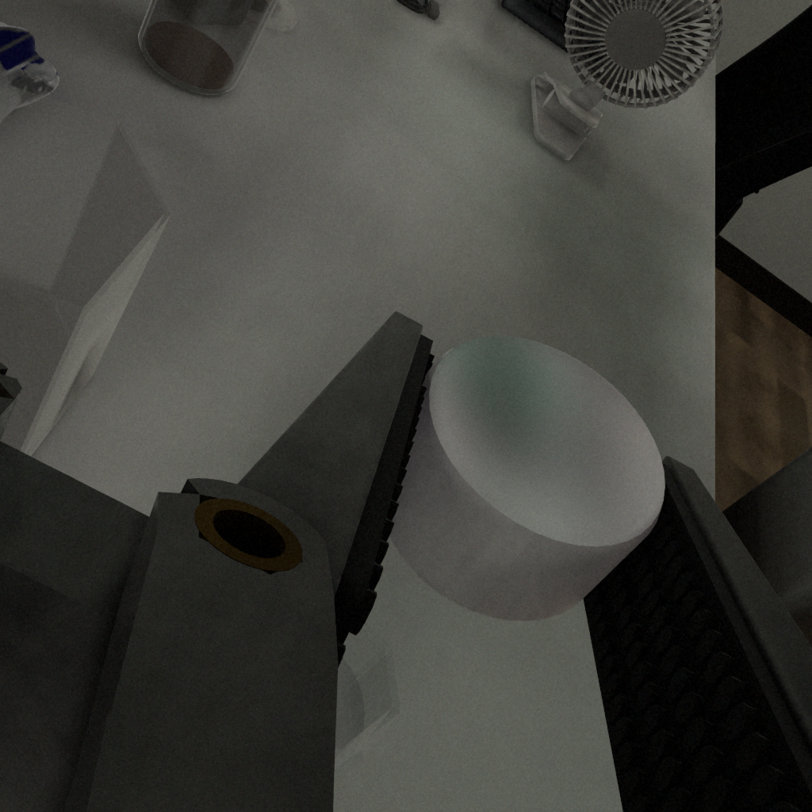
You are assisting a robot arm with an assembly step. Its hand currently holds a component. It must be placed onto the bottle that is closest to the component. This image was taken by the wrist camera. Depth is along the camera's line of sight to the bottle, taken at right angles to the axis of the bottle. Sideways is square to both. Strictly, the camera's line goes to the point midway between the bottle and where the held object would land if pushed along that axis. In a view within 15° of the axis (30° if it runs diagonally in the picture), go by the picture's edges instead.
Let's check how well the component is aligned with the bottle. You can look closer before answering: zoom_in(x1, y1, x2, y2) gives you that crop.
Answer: zoom_in(200, 312, 700, 812)
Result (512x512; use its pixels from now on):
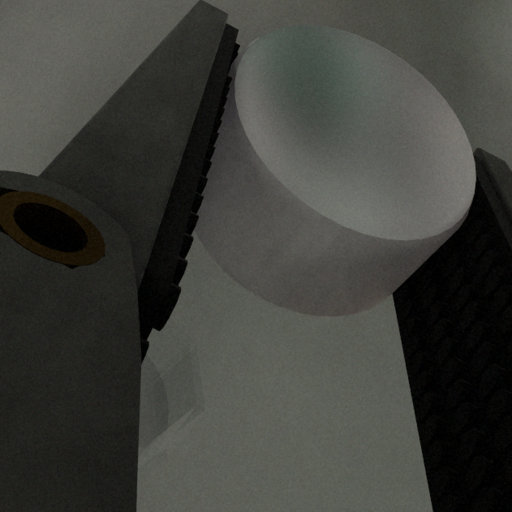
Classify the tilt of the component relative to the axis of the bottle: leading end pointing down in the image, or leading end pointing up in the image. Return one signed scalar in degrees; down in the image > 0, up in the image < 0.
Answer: 6
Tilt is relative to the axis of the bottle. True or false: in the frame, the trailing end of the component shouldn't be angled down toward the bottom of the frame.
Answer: False
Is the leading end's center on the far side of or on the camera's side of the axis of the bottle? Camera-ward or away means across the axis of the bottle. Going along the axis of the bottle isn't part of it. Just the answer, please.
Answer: Far side
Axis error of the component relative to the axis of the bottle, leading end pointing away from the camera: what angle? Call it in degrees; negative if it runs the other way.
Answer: 6
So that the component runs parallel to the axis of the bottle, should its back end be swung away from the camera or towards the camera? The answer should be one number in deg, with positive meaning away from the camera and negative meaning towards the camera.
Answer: 6
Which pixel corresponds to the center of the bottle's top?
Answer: [125, 369]
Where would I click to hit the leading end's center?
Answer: [291, 209]
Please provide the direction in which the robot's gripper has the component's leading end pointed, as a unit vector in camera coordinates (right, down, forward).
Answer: [-0.38, 0.63, 0.68]
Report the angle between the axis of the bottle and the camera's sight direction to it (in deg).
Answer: 36°
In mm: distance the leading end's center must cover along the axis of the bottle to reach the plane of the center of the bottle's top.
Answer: 37.3 mm
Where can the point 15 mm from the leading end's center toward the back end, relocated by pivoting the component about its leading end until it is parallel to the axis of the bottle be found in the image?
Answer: [360, 145]
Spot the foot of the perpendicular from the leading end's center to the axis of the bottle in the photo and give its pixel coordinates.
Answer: [259, 244]
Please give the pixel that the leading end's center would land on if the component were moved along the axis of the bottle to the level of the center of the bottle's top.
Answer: [158, 333]
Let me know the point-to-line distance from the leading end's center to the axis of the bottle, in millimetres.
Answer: 9.2 mm
